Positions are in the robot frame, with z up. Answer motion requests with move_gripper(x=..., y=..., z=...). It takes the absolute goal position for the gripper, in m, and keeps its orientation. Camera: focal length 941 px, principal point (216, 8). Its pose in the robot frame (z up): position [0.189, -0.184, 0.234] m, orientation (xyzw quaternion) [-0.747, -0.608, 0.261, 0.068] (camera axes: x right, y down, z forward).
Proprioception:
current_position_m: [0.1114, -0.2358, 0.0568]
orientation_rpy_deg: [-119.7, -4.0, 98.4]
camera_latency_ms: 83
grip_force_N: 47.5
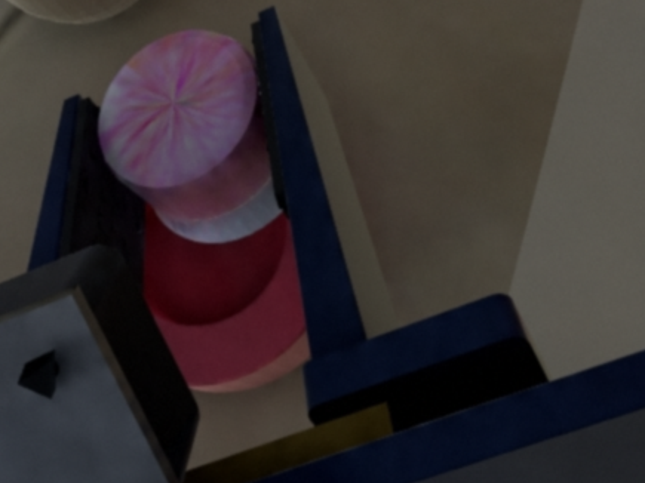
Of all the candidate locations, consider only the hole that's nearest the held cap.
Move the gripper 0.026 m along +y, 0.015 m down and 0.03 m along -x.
move_gripper(x=0.0814, y=-0.2098, z=0.0418)
